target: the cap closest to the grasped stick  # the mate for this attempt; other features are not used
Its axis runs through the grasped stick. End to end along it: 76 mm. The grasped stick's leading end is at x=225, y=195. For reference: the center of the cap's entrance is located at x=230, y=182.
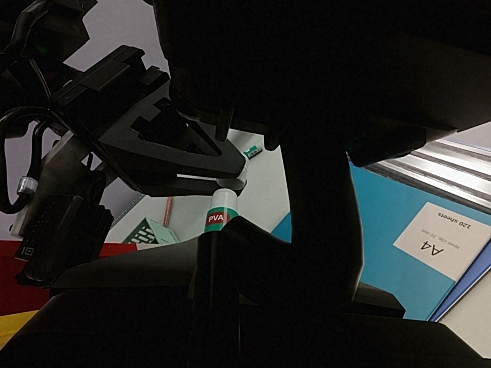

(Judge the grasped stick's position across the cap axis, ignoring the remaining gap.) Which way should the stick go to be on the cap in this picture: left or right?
right

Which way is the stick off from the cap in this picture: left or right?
left

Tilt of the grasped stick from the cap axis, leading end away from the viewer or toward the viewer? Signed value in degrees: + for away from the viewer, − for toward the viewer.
+15

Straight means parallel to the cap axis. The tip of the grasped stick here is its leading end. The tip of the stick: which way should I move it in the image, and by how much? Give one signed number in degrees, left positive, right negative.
-5°

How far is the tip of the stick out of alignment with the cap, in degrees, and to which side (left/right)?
5 degrees, left

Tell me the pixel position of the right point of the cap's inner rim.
x=243, y=185

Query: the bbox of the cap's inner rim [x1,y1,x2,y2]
[217, 175, 243, 189]

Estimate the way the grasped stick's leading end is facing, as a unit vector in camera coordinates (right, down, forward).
[0.02, -0.74, 0.68]

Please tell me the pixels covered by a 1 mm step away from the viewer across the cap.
0.7

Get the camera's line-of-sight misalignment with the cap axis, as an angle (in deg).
62°

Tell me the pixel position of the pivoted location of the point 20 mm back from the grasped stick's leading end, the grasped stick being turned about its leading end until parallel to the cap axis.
x=219, y=224

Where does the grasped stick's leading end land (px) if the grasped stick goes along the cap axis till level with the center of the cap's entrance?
x=228, y=182

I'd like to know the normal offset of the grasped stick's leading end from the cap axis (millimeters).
2 mm
